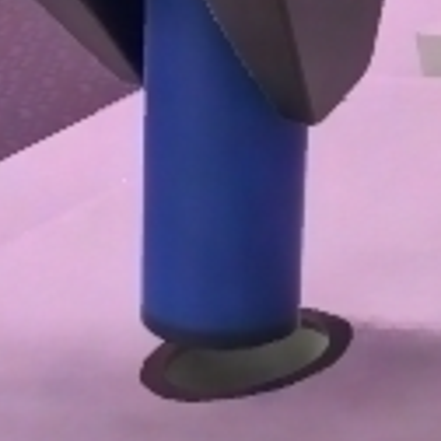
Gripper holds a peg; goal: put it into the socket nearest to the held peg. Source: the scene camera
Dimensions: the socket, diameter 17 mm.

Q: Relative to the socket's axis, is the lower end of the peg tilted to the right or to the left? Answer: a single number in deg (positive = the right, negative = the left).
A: -13

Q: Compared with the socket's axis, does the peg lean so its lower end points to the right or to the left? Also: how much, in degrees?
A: 13° left
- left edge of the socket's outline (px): (161, 371)
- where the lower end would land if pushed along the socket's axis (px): (225, 347)
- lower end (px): (219, 323)

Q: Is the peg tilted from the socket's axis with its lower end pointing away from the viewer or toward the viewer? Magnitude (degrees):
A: 1° away
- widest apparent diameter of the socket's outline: 170 px
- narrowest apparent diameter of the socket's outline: 65 px
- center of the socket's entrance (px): (245, 353)

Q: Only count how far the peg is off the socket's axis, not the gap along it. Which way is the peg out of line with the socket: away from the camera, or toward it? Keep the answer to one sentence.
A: It is out of line away from the camera.

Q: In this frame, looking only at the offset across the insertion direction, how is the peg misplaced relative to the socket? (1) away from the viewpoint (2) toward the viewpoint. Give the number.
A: 1
